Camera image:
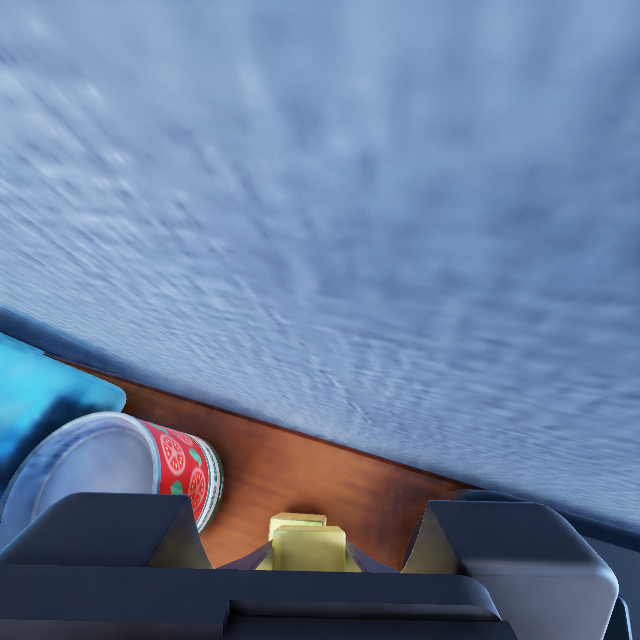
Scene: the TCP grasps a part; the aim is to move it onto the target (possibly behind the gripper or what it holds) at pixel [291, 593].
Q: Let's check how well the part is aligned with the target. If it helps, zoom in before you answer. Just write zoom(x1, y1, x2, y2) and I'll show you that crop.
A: zoom(90, 310, 420, 640)
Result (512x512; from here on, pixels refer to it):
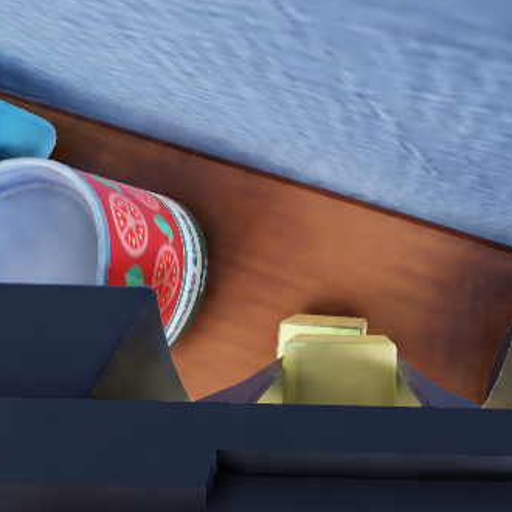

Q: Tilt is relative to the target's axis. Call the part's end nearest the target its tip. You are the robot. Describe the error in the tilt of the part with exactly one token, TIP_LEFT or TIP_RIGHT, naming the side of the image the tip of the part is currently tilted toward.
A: TIP_LEFT

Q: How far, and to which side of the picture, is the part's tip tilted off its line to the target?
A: 5.4° to the left

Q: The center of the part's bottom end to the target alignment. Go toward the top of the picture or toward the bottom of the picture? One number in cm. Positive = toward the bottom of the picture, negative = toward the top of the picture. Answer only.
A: 1.4

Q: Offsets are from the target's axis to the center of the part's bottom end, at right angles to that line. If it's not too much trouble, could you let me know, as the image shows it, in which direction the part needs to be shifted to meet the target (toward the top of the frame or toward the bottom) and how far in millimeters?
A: Toward the bottom of the frame, 14 mm

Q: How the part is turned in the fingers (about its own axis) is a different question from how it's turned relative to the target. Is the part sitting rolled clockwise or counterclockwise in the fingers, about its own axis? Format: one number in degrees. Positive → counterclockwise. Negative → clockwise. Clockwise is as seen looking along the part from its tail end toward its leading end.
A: 1.1

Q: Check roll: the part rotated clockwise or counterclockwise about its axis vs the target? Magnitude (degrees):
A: Counterclockwise, 2.8°

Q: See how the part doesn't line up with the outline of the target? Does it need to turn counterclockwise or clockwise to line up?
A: clockwise
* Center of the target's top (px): [312, 439]
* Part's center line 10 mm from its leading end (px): [339, 404]
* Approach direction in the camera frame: [0.07, 0.48, 0.88]
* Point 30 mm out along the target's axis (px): [293, 478]
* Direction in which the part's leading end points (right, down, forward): [-0.02, 0.52, 0.85]
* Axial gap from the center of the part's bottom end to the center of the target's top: 1.7 cm
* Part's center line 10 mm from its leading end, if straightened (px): [336, 406]
